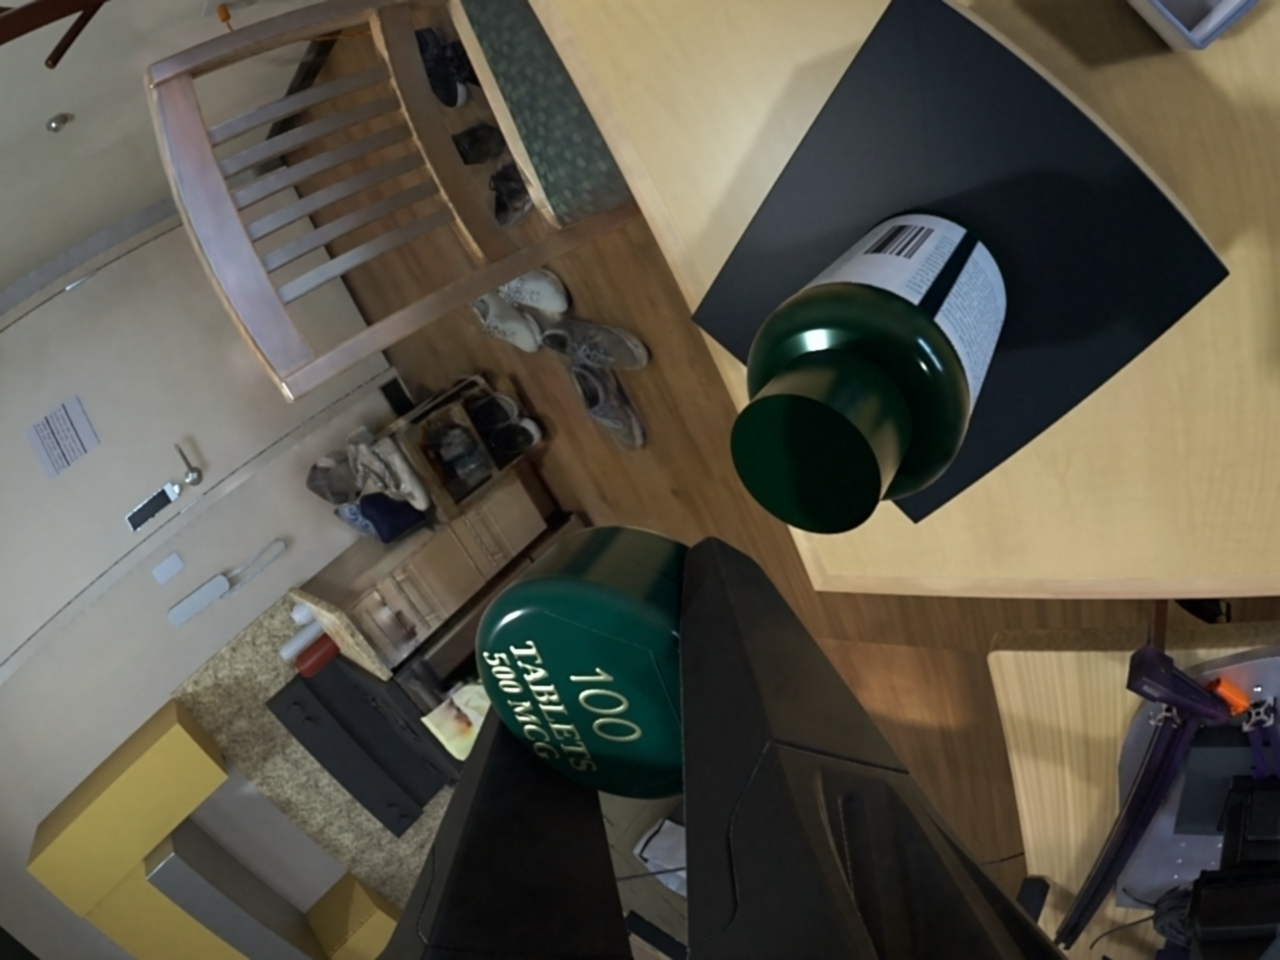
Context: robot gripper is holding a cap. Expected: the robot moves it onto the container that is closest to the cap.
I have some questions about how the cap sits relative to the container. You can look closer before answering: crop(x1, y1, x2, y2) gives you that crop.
crop(380, 300, 900, 820)
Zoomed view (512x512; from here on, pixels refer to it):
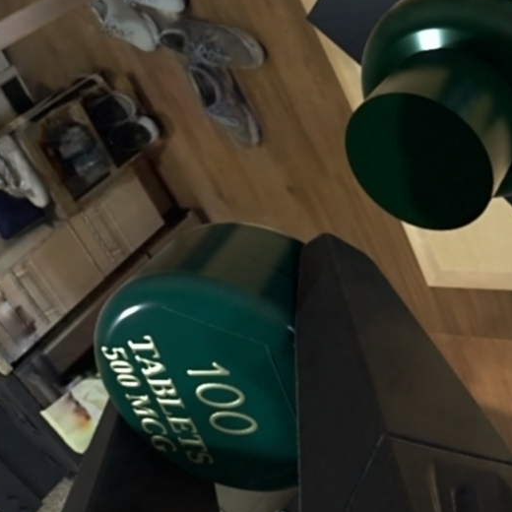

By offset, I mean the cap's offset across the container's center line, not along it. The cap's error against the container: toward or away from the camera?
Away

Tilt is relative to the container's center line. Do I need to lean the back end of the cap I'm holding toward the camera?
No.

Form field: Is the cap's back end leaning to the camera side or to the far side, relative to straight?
The back end leans 20.7° to the camera side.

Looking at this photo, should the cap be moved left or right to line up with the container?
It should be moved right.

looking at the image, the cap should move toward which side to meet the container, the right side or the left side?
the right side

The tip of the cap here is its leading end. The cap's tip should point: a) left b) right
b

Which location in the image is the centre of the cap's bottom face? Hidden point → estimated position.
[257, 331]

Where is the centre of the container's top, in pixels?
[416, 165]

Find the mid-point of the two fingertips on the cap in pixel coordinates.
[233, 317]

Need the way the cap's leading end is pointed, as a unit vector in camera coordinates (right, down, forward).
[0.38, -0.38, 0.84]

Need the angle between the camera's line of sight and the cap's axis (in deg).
43.5

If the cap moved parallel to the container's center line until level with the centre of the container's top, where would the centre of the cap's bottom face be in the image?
[380, 181]
